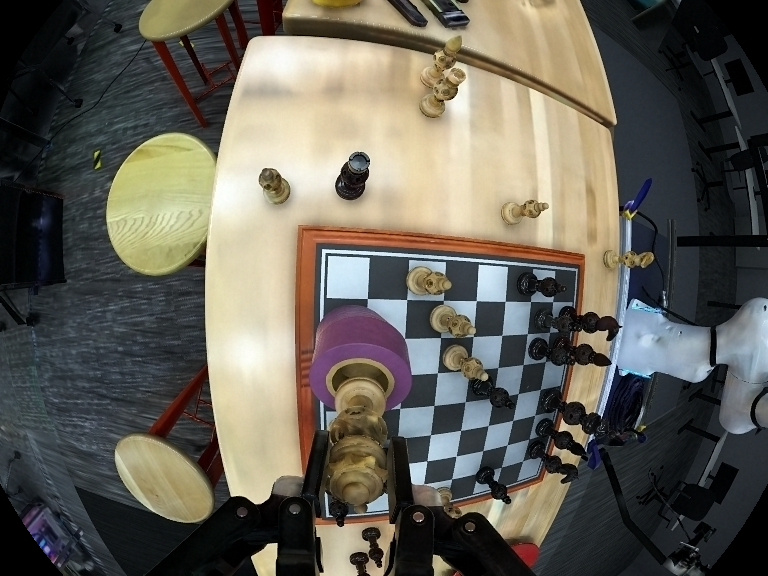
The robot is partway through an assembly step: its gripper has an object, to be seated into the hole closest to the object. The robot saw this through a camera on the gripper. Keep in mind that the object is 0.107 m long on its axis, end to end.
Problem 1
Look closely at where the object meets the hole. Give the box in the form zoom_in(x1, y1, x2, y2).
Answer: zoom_in(230, 266, 540, 576)
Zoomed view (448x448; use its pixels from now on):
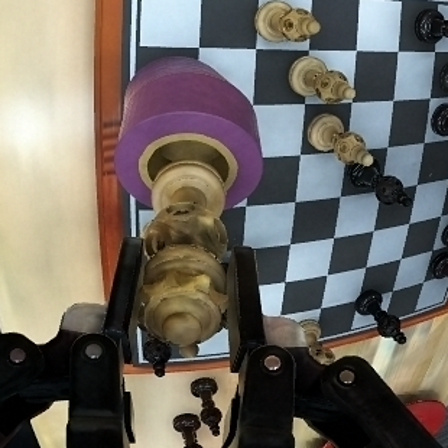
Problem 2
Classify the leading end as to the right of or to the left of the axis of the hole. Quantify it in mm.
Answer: right, 0.6 mm
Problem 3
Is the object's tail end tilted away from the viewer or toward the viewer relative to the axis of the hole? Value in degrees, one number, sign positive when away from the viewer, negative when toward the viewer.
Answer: -27.7
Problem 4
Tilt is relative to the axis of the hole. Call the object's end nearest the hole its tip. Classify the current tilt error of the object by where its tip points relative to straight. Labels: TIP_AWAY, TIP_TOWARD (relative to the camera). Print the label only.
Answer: TIP_AWAY
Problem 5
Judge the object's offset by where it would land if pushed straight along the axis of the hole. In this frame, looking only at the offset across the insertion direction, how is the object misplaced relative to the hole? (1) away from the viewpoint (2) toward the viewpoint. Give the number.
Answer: 1
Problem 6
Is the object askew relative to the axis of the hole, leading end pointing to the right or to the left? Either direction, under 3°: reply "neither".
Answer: neither
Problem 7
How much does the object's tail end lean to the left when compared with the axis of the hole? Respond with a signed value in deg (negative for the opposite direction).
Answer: -0.9
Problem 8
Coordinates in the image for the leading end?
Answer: (188, 193)
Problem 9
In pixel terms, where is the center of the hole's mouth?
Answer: (188, 170)
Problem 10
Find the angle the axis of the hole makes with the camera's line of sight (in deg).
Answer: 45.8°
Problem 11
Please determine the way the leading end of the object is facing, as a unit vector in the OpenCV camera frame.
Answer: [-0.08, 0.01, 1.00]
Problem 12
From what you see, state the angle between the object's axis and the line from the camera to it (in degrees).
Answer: 21.1°
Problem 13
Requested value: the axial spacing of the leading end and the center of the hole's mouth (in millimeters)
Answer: 10.2 mm
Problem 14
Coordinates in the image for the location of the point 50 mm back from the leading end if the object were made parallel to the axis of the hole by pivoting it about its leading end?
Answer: (186, 280)
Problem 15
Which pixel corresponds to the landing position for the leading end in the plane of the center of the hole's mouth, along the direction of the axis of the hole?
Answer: (189, 178)
